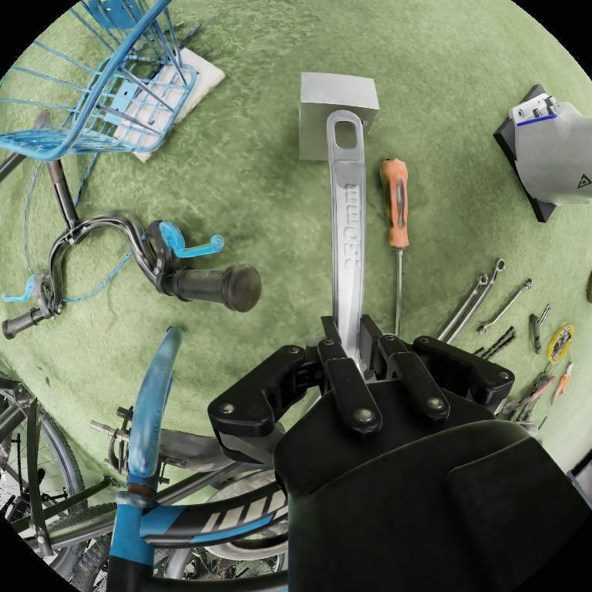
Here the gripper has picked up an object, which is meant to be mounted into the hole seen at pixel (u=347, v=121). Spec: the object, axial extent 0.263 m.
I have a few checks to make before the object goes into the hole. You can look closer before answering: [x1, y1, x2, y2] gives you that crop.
[250, 40, 430, 220]
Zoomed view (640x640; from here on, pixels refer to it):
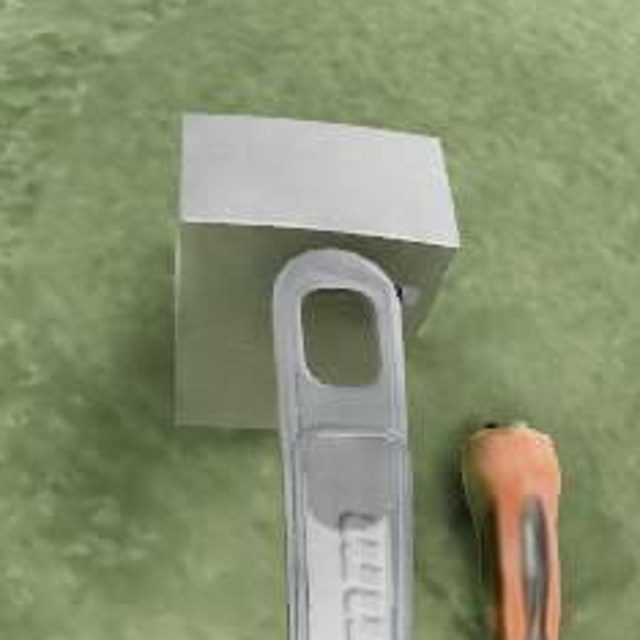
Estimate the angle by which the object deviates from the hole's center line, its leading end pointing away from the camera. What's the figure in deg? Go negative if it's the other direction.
-11.3
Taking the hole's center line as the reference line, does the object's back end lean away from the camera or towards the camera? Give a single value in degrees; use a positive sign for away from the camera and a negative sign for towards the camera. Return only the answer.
11.3
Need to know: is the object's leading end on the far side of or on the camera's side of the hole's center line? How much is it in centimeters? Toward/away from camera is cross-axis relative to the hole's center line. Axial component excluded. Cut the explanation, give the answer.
1.76 cm to the camera's side
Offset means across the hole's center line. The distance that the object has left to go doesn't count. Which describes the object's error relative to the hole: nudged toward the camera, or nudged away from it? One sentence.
It's nudged toward the camera.
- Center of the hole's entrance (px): (347, 288)
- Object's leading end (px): (331, 252)
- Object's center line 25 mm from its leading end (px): (339, 362)
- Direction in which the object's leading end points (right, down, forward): [-0.01, -0.98, -0.20]
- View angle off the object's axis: 59.5°
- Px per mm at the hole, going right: 4.7
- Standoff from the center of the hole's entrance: 0.47 cm
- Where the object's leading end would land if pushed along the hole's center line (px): (330, 236)
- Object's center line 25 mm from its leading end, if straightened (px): (339, 350)
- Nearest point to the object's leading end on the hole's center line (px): (349, 304)
